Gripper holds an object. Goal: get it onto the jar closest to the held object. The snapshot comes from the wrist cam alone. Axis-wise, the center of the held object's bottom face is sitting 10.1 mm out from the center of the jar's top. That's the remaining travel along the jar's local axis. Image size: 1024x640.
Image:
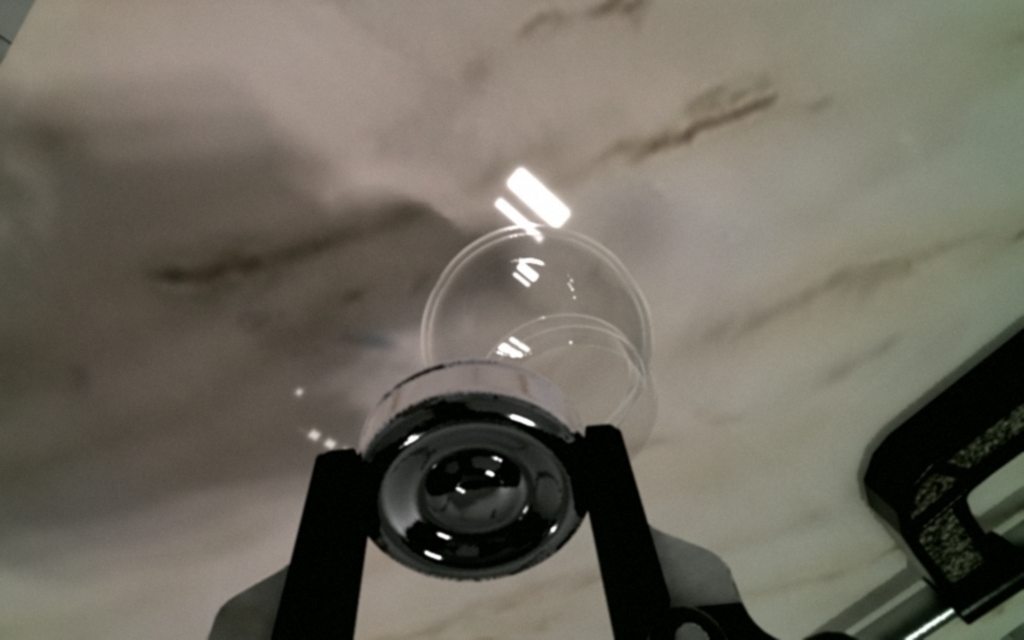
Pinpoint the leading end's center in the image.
(474, 456)
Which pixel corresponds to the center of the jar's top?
(572, 420)
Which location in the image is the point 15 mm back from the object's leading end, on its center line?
(475, 502)
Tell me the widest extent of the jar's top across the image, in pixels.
184 px
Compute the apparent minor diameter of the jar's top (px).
149 px
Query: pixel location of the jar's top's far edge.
(588, 489)
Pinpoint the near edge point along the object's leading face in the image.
(440, 360)
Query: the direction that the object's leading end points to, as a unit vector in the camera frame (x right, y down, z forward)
[-0.08, -0.41, 0.91]
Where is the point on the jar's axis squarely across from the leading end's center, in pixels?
(582, 444)
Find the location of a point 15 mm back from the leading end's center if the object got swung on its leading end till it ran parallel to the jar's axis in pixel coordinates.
(480, 501)
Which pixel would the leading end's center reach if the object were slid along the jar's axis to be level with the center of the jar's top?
(470, 430)
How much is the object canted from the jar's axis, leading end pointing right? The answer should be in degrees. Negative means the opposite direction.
4
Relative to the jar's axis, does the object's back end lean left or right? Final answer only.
left
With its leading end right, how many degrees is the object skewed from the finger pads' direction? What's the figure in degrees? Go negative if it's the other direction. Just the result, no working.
-1
